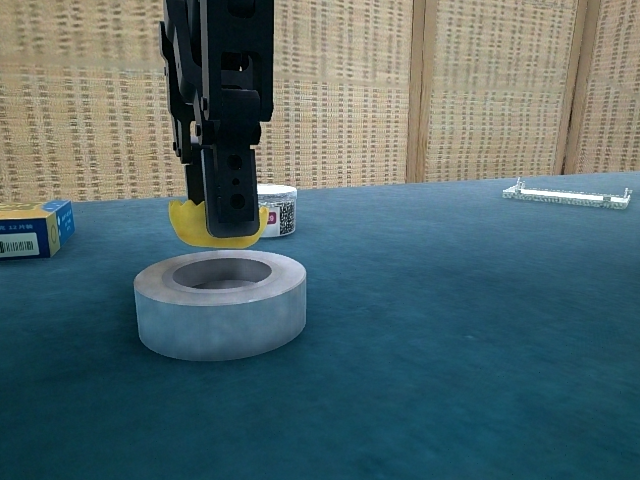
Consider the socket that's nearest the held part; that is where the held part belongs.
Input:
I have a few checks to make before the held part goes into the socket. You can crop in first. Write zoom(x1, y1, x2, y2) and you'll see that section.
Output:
zoom(150, 210, 320, 380)
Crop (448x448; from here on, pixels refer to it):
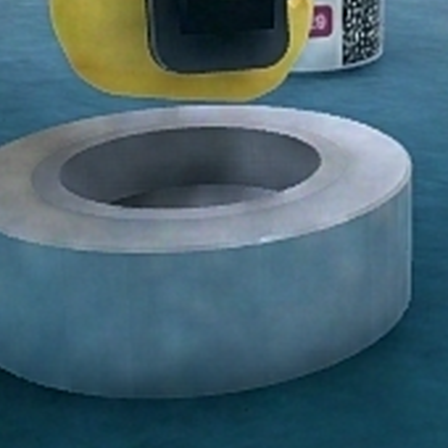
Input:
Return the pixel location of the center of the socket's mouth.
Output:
(192, 163)
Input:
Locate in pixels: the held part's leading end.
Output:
(178, 97)
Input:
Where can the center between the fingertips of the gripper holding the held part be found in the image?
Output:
(186, 40)
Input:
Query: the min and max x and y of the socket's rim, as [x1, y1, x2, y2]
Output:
[58, 126, 320, 209]
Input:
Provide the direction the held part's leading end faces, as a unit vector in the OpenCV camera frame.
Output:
[-0.06, 1.00, 0.00]
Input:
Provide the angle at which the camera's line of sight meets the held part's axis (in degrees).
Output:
88.2
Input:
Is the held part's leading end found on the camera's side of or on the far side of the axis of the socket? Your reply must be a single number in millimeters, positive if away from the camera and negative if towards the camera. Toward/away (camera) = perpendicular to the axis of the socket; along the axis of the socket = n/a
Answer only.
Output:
6.5
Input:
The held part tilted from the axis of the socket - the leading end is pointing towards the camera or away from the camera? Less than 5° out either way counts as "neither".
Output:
Towards
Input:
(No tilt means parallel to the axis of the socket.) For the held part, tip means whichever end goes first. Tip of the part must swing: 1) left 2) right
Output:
2
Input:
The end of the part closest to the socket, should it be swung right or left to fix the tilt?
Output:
It should be swung right.
